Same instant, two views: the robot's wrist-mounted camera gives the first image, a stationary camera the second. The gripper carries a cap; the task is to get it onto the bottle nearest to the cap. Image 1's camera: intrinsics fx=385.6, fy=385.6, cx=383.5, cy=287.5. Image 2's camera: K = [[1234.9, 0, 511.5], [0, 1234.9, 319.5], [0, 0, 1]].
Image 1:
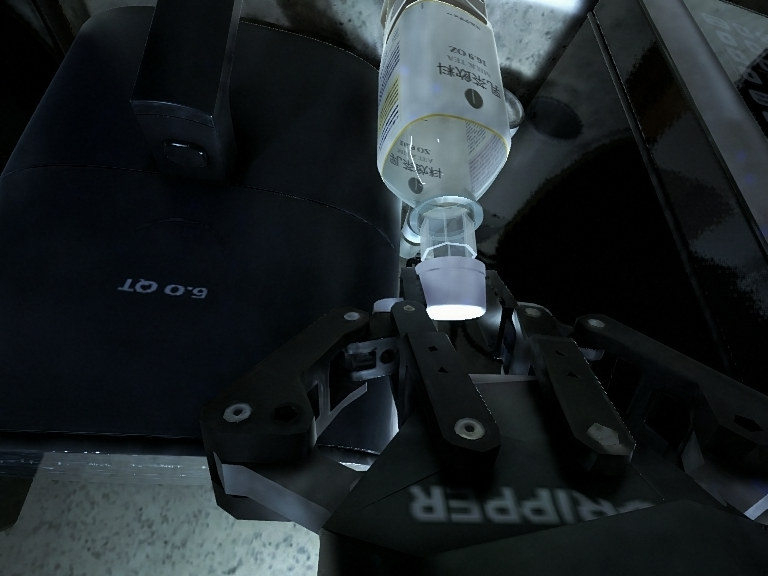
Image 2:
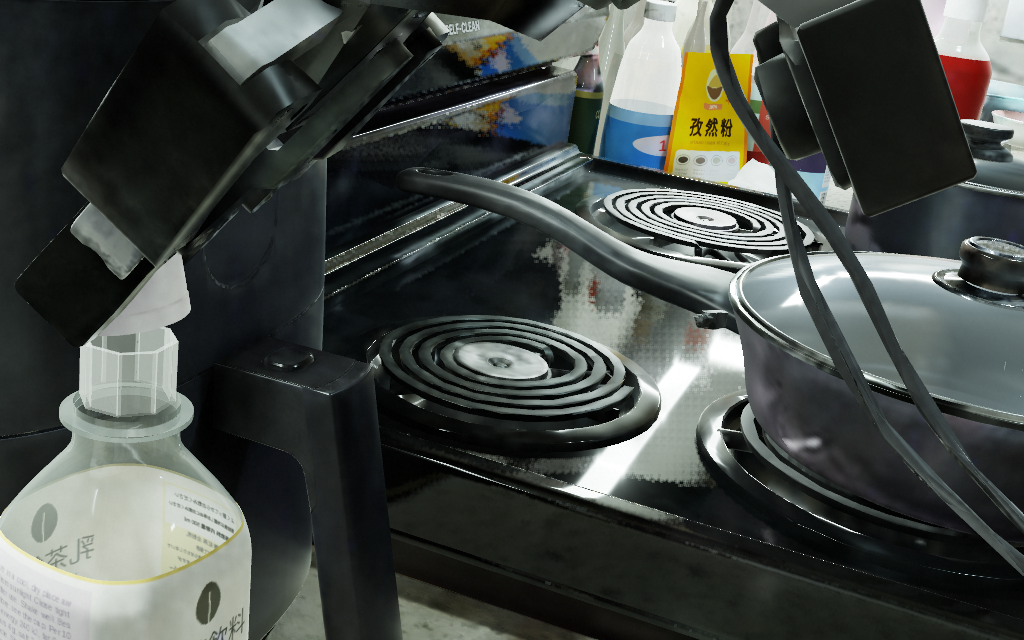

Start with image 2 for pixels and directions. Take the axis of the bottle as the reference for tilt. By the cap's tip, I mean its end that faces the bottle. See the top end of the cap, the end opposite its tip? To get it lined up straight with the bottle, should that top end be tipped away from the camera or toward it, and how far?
Toward the camera, 5 degrees.
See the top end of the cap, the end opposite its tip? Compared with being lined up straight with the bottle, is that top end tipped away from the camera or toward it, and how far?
Away from the camera, 5 degrees.
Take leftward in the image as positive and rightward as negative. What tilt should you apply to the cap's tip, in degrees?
10°
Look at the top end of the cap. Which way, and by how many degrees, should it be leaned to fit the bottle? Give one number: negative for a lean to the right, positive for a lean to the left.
-10°
